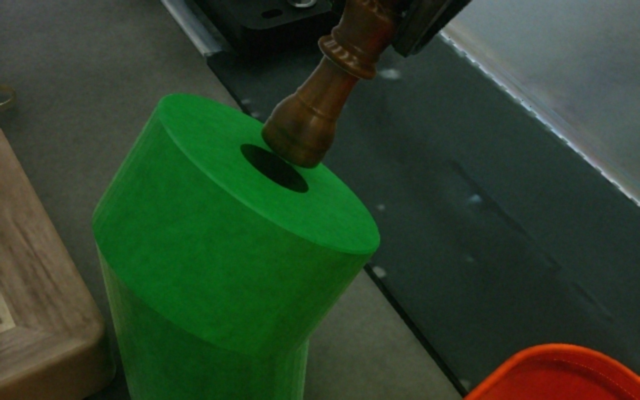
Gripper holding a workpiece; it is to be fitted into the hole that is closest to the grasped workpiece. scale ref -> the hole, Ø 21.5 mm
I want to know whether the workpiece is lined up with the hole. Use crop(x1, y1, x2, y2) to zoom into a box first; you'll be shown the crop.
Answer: crop(120, 0, 430, 310)
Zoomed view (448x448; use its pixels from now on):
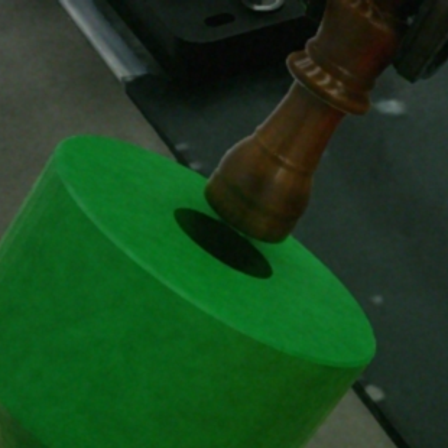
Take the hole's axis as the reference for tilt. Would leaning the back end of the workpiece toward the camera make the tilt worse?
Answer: Yes
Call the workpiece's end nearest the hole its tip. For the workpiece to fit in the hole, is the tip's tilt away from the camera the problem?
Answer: Yes
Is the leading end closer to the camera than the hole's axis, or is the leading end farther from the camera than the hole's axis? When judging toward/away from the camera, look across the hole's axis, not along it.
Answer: farther
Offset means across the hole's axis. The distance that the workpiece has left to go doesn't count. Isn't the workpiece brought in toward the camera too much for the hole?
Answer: No
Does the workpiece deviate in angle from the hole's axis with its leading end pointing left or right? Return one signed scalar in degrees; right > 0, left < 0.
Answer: 1
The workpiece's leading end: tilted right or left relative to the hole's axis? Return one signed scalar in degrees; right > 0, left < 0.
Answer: 1
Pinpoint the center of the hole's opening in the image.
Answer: (223, 242)
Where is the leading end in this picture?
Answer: (244, 214)
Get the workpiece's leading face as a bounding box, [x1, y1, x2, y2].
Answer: [201, 185, 285, 245]
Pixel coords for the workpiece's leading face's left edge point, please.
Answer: (203, 187)
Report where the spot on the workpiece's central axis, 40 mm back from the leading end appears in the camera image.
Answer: (361, 33)
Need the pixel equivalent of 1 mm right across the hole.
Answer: 5.5
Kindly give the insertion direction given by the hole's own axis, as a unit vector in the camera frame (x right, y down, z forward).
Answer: [-0.55, 0.78, 0.29]
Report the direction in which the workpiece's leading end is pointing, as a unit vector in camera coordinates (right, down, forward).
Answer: [-0.52, 0.76, 0.39]
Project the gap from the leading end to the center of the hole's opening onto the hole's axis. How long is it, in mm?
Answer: 5.1 mm
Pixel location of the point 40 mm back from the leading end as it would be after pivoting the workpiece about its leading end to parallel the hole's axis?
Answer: (366, 33)
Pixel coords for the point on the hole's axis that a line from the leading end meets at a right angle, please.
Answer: (238, 220)
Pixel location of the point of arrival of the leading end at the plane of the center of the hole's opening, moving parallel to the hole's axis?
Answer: (229, 236)
